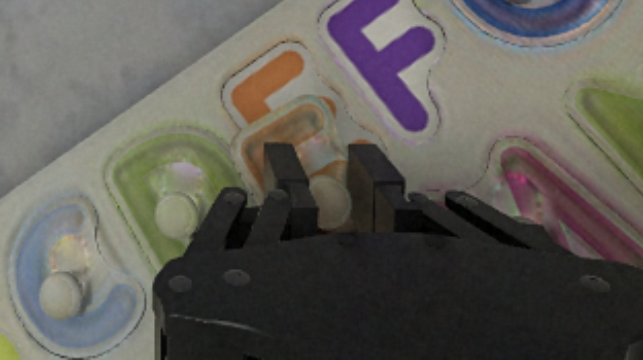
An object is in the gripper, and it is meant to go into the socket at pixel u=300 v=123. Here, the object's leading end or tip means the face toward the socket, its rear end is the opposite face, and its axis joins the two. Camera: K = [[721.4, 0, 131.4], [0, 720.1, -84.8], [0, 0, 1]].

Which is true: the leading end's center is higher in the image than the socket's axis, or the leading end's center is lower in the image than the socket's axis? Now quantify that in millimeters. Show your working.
Leading end at [316, 190], socket at [300, 123]
Gap along the axis ≈ 15.3 mm
Pushed straight in, it lands at [319, 190]
Its miss has a component of 66.4 px down in the image
Scale that way ≈ 3.67 px/mm
Offset = 66.4 / 3.67 = 18.1 mm
Answer: Lower, 18.1 mm
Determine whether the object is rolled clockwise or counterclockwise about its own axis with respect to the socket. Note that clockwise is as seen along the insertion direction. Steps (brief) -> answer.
Across its leading end, its midline runs from [266, 114] to [371, 274]
Matched to the socket, that would run from [262, 116] to [375, 271]
So it's rolled about 4° clockwise
Answer: Clockwise
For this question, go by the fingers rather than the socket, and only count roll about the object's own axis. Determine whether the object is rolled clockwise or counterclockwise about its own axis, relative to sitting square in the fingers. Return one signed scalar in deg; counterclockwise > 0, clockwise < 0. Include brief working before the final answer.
Across its leading end, its midline runs from [266, 114] to [371, 274]
Square in the fingers, that would run from [309, 102] to [325, 288]
So it's rolled about 31° counterclockwise
Answer: 31
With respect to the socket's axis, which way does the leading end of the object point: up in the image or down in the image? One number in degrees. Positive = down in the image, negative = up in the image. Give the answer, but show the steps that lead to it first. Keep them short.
Leading end at [316, 190]
10 mm back along its center line: [325, 188]
If it were straight, that would be at [315, 191]
The difference has a component of 3.3 px up in the image
At about 4.28 px/mm, that's 3.3 / 4.28 = 0.8 mm
Its rear end leans asin(0.8 / 10) = 5° that way, so its leading end points down in the image
Answer: 5
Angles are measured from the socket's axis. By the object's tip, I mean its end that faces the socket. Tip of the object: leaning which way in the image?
Left
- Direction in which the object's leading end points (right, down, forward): [0.01, 0.42, 0.91]
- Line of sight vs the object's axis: 13°
